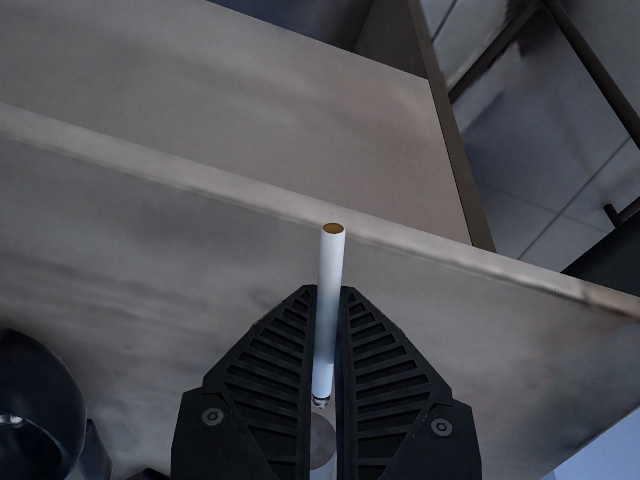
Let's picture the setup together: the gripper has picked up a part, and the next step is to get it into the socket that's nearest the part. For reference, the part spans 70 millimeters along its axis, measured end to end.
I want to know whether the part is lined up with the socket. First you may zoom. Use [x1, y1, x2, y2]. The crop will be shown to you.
[240, 330, 390, 480]
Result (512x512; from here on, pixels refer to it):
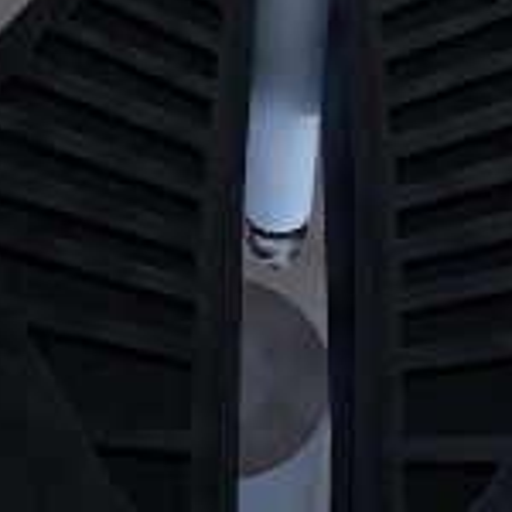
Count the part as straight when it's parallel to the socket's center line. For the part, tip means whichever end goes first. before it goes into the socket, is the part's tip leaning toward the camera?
yes
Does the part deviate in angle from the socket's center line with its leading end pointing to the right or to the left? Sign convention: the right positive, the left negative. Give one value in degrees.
1
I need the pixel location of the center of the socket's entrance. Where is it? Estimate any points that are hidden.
(222, 374)
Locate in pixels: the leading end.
(273, 256)
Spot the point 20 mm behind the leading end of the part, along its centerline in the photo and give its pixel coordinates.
(284, 110)
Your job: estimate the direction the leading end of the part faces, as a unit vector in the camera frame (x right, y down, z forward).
[-0.05, 0.83, 0.55]
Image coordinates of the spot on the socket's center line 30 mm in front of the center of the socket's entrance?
(235, 214)
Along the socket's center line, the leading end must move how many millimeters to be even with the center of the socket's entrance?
23.0 mm
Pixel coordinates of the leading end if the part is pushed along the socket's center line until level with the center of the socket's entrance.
(260, 375)
